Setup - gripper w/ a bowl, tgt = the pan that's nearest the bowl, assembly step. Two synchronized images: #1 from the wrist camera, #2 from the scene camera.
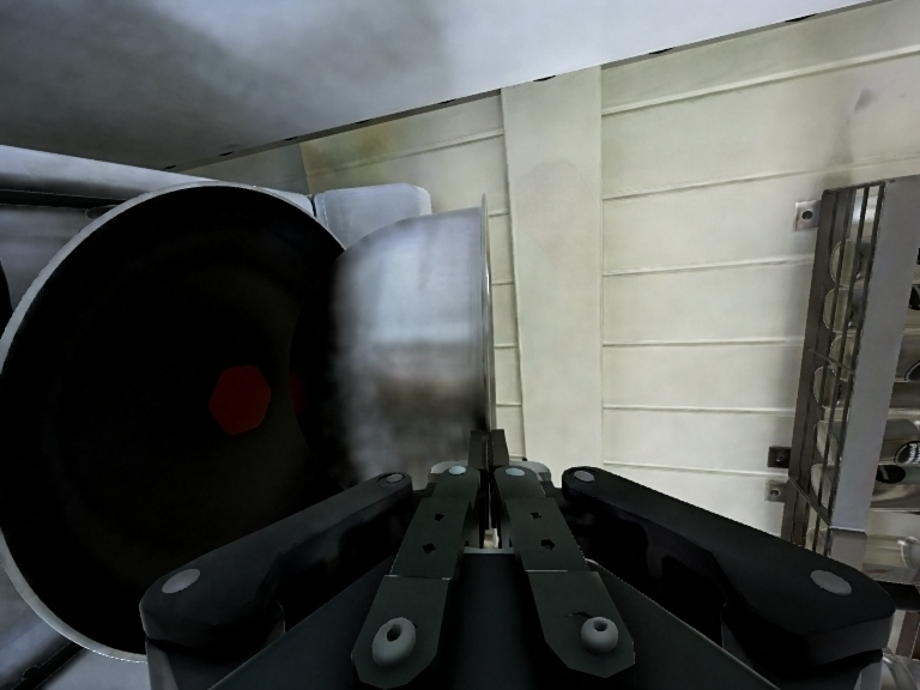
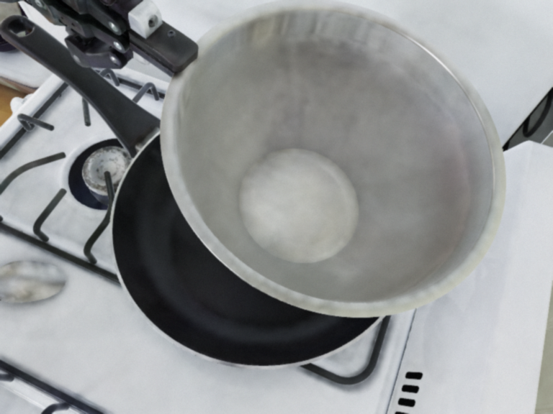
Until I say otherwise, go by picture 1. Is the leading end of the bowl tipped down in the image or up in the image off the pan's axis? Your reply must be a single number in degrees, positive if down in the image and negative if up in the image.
1
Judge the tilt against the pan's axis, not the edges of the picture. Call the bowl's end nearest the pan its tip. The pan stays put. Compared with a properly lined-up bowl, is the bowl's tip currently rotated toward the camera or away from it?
The tip is rotated 12° toward the camera.
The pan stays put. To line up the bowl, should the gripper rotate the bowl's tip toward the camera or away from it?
Rotate the tip 12° away from the camera.
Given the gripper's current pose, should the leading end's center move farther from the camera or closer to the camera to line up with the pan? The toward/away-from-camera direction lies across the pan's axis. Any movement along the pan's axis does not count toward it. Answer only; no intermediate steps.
Closer
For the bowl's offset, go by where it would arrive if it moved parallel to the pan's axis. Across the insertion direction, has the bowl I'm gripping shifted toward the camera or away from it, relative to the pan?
It has shifted away from the camera.
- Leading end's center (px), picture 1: (330, 369)
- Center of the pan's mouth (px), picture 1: (292, 399)
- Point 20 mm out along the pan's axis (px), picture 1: (317, 399)
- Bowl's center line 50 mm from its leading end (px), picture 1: (399, 367)
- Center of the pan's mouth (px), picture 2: (265, 208)
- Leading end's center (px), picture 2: (300, 203)
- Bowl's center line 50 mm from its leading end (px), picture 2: (315, 178)
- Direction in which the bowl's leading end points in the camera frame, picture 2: [-0.18, 0.35, 0.92]
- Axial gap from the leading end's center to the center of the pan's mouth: 12.9 mm
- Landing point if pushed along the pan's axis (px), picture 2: (298, 210)
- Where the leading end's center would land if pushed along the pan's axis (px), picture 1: (315, 369)
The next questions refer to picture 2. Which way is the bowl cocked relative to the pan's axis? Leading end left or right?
Left
